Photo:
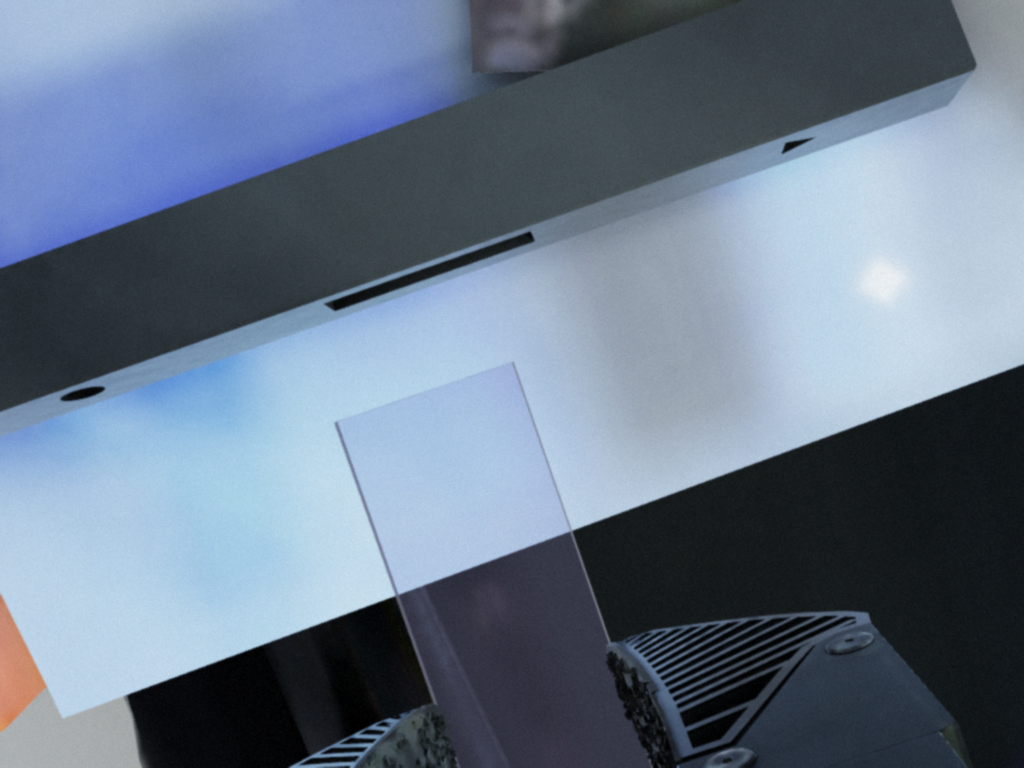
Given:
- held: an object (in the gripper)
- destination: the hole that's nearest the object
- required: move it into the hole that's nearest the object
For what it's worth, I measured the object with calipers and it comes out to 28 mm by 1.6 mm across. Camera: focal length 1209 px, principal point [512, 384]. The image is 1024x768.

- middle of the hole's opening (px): [430, 272]
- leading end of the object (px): [423, 392]
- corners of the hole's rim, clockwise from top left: [323, 303], [530, 231], [534, 241], [335, 311]
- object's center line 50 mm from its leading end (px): [534, 711]
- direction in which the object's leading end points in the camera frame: [-0.33, -0.94, -0.06]
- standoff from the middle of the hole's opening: 18.5 mm
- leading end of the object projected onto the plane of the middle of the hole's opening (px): [385, 274]
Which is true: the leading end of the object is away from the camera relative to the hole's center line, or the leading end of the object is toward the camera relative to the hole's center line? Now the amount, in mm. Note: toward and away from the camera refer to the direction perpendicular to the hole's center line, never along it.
toward, 7.2 mm
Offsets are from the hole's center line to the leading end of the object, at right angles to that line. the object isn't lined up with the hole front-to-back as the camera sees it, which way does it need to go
back, away from the camera
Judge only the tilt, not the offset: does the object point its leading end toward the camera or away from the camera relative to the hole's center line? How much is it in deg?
toward, 11°
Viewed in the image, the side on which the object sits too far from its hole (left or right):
Left
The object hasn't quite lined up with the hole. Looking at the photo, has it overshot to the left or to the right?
It has overshot to the left.
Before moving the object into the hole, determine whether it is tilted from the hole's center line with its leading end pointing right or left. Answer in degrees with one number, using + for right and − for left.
-1
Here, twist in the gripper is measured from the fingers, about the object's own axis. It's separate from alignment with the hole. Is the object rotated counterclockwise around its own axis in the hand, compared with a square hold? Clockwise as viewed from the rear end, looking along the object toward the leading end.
yes
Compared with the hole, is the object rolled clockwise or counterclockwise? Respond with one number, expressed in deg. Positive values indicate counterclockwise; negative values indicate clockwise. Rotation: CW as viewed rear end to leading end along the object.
6
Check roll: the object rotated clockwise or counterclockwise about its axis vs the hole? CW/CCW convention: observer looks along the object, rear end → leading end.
counterclockwise
